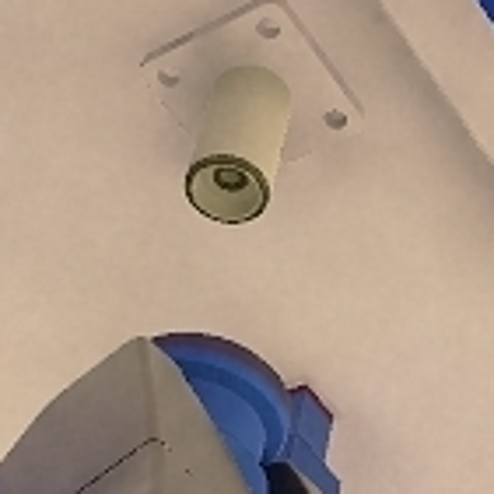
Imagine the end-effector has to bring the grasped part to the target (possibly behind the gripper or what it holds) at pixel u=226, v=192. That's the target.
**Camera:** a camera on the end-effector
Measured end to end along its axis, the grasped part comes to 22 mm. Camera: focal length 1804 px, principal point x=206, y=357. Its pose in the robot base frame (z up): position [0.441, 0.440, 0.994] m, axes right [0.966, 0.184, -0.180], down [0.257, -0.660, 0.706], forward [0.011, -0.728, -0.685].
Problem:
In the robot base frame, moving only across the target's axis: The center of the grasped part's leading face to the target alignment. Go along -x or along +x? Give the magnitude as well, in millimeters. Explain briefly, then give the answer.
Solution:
Move right ≈ -2.6 mm, along [1.00, 0.01, 0.00]
Move to the far side ≈ 6.9 mm, along [0.01, -1.00, 0.00]
x: -2.6 × 1.0 + 6.9 × 0.01 = -2.5 mm
Final answer: 2.5 mm -x
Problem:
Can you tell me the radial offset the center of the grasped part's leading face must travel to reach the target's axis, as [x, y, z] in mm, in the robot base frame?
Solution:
[-2.6, -7.0, 0.0]
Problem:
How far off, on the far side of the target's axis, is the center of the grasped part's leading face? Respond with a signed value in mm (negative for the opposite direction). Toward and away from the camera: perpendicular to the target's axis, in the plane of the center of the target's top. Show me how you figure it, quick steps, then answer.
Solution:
Leading end at x=205, y=390, target at x=226, y=192
Gap along the axis ≈ 31.8 mm
Pushed straight on, it lands at x=267, y=145
Its miss has a component of 55.8 px to the near side
Scale that way ≈ 8.05 px/mm
Offset = 55.8 / 8.05 = 6.9 mm
Final answer: -6.9
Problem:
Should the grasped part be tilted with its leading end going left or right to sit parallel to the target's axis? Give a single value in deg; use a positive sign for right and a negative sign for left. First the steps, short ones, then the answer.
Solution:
Leading end at x=205, y=390
10 mm back along its center line: x=180, y=483
If it were straight, that would be at x=182, y=483
The difference has a component of 1.8 px left
At about 12.91 px/mm, that's 1.8 / 12.91 = 0.1 mm
Its rear end leans asin(0.1 / 10) = 1° that way, so its leading end points right
Final answer: -1
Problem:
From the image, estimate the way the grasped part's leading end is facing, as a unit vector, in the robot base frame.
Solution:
[0.01, 0.00, -1.00]
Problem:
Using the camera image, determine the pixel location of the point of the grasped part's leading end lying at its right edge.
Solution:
x=292, y=414
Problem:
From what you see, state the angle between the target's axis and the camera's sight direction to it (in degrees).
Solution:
42
